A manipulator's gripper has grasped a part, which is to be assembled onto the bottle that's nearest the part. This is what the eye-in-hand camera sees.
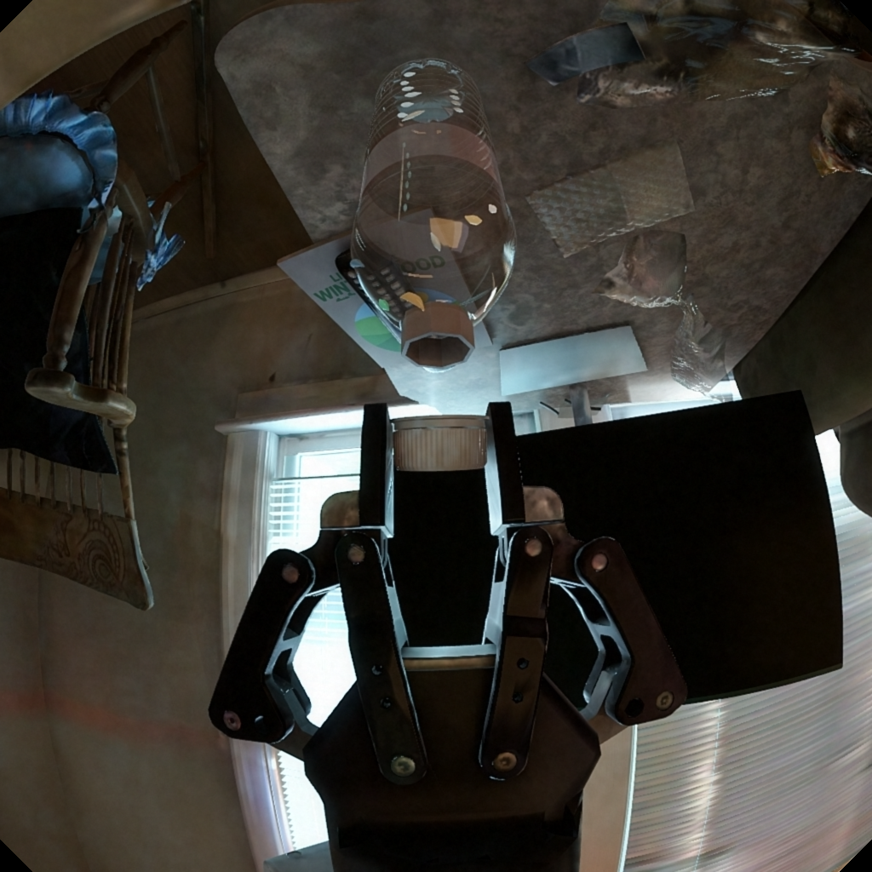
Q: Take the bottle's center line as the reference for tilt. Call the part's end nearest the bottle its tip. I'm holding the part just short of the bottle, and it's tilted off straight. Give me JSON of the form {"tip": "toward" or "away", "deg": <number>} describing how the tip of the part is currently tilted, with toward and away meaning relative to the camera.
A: {"tip": "toward", "deg": 16.9}

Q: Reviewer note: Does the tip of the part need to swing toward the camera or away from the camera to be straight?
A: The tip needs to swing 16.9° away from the camera.

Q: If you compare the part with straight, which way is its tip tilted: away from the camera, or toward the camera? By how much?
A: Toward the camera, 16.9 degrees
